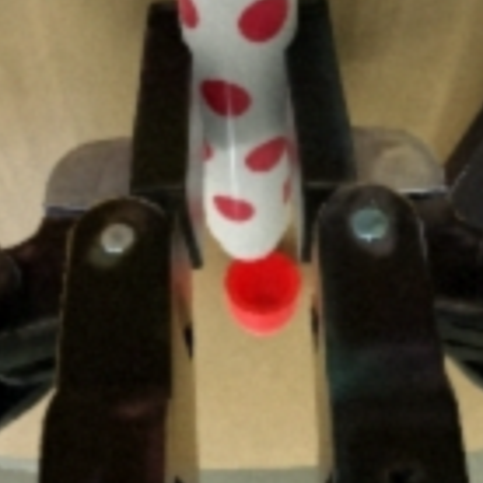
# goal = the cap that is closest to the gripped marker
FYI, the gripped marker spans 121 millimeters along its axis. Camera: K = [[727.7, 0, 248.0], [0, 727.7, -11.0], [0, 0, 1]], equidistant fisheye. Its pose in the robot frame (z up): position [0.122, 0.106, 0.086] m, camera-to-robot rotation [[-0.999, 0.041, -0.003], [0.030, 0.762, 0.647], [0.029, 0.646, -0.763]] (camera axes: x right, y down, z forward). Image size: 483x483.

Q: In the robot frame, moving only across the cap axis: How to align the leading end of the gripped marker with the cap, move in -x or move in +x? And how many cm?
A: 0.2 cm -x
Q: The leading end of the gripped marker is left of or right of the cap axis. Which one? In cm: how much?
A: 0.2 cm left
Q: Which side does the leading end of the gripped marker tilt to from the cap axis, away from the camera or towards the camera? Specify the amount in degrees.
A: 0.4° away
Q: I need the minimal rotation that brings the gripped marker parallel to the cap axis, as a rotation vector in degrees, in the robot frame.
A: [0, 0, 0]
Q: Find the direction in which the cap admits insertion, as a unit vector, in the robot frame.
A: [0.00, 1.00, 0.00]
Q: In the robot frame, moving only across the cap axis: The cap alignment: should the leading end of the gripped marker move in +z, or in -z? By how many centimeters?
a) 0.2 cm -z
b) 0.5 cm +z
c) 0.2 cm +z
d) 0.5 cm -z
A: c
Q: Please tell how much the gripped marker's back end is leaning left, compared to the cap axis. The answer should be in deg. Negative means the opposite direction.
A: -0.2
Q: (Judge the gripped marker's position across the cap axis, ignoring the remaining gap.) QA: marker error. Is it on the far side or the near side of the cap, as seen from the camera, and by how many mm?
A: Far side, 2 mm
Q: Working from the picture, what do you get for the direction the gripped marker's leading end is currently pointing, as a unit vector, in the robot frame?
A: [0.00, 1.00, -0.01]
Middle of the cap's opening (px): x=262, y=281
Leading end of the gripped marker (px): x=250, y=251
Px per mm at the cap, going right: 4.4
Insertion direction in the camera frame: [0.03, 0.76, 0.65]
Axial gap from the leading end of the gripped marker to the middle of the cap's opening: 1.1 cm
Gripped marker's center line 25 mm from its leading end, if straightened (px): x=246, y=188
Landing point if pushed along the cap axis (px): x=251, y=274
